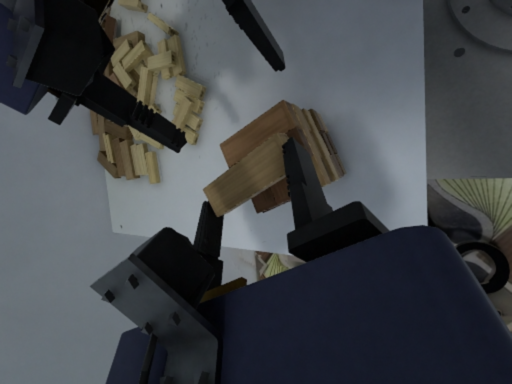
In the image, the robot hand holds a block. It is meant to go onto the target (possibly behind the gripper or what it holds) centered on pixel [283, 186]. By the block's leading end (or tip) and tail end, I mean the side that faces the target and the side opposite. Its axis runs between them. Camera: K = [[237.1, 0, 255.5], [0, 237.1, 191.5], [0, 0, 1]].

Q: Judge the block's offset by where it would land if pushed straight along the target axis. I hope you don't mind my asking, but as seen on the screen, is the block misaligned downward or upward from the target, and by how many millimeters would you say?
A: Upward, 10.4 mm
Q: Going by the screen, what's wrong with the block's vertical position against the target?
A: It's high
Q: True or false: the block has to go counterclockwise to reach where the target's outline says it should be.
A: False.
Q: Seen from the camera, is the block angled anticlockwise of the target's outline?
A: Yes
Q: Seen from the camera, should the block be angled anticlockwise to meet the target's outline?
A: No
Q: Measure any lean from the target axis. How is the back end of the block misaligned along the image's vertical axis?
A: Tilted down
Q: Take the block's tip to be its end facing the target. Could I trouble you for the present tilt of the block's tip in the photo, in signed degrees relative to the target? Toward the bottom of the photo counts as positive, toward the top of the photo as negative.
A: -4°
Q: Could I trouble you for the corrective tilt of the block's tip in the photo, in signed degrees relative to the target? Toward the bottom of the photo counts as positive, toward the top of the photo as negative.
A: +4°
